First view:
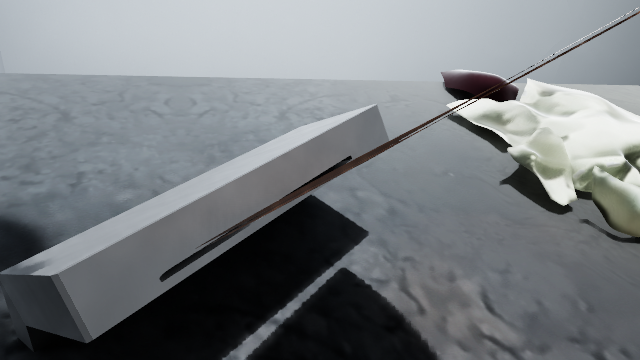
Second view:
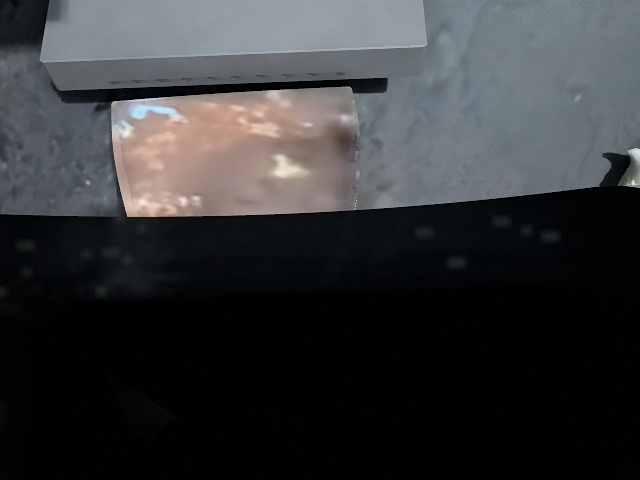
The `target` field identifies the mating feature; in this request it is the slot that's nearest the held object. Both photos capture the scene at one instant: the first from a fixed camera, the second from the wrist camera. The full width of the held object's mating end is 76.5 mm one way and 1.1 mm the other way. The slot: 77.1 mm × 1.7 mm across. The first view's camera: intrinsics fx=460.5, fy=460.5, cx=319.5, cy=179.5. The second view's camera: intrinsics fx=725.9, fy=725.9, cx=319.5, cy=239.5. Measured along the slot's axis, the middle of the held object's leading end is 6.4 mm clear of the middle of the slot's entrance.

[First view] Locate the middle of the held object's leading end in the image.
[297, 196]

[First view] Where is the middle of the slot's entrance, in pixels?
[275, 205]

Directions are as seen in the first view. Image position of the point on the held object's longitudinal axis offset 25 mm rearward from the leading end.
[364, 160]

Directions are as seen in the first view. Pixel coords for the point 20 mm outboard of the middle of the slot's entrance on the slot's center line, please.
[328, 197]

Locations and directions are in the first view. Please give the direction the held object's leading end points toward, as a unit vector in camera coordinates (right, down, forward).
[-0.67, 0.37, 0.64]

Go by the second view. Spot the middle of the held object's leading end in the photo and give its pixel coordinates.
[233, 93]

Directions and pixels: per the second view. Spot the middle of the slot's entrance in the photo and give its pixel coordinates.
[225, 78]

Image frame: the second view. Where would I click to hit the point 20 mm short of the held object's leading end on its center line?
[236, 137]

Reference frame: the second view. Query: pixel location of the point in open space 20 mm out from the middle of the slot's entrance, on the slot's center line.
[223, 130]

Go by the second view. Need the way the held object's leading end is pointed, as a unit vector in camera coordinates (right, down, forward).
[-0.11, -0.79, 0.60]

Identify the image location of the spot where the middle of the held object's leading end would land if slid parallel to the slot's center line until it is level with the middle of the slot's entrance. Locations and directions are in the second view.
[234, 76]

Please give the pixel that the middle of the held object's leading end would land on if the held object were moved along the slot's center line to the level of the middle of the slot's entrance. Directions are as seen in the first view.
[281, 199]

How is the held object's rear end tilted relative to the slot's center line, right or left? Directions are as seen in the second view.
Right

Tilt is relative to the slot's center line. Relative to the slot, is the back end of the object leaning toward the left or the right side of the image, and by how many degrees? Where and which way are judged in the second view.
Toward the right side, 3 degrees

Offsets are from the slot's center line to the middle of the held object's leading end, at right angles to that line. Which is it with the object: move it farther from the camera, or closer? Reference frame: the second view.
Move it farther from the camera, 1.1 mm.

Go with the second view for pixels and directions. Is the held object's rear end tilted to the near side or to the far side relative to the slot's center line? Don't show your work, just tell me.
Near side

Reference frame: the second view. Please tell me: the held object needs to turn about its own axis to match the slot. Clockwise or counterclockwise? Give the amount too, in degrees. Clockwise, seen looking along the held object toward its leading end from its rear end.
5° counterclockwise

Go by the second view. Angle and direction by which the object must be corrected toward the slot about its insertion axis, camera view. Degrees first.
5° counterclockwise
